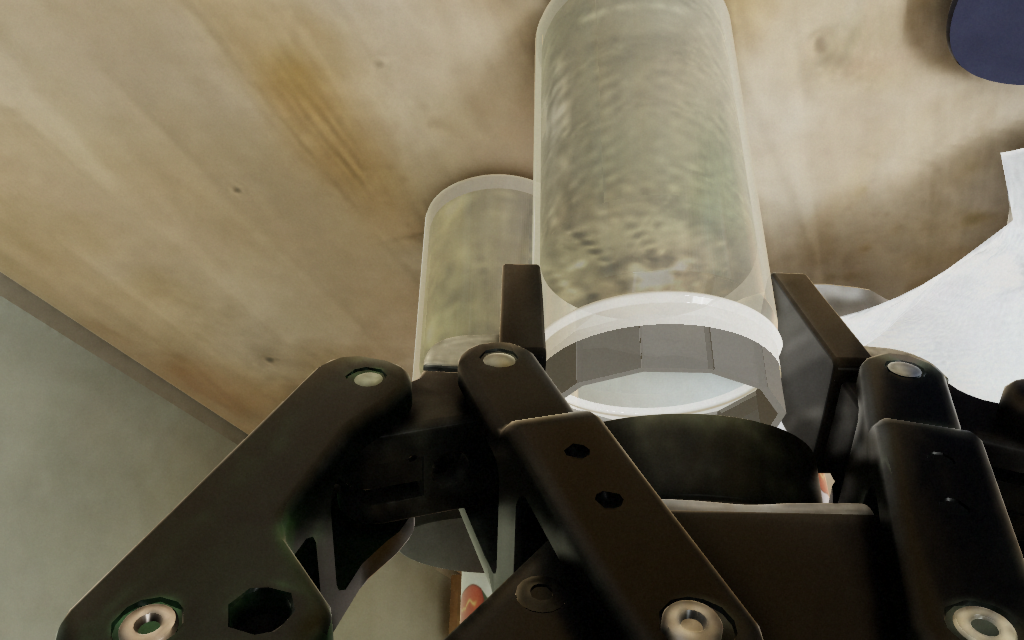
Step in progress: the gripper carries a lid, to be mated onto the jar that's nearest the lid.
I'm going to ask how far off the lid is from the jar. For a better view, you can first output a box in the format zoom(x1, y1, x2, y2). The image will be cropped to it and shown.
zoom(470, 210, 890, 630)
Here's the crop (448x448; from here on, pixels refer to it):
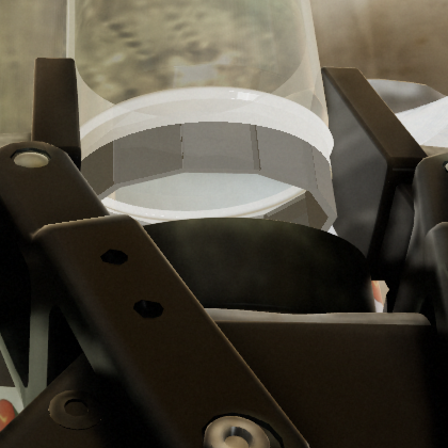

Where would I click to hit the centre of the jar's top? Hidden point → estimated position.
(200, 229)

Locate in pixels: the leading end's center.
(207, 281)

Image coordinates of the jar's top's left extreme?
(72, 238)

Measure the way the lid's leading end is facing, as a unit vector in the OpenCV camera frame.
[0.02, -0.86, 0.51]

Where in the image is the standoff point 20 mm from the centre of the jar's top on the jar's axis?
(210, 345)

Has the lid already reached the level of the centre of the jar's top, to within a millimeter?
No

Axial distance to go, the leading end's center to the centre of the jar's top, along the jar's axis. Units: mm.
10.0 mm

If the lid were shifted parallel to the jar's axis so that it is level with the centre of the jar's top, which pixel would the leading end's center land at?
(202, 225)

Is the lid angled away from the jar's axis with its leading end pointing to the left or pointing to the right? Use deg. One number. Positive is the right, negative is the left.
1

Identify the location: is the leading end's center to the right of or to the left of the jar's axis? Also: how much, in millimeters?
0.3 mm right

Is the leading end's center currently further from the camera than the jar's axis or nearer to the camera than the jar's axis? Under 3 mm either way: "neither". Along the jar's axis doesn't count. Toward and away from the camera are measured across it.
neither

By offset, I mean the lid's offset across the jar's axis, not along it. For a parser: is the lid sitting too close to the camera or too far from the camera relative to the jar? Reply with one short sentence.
It is too close to the camera.
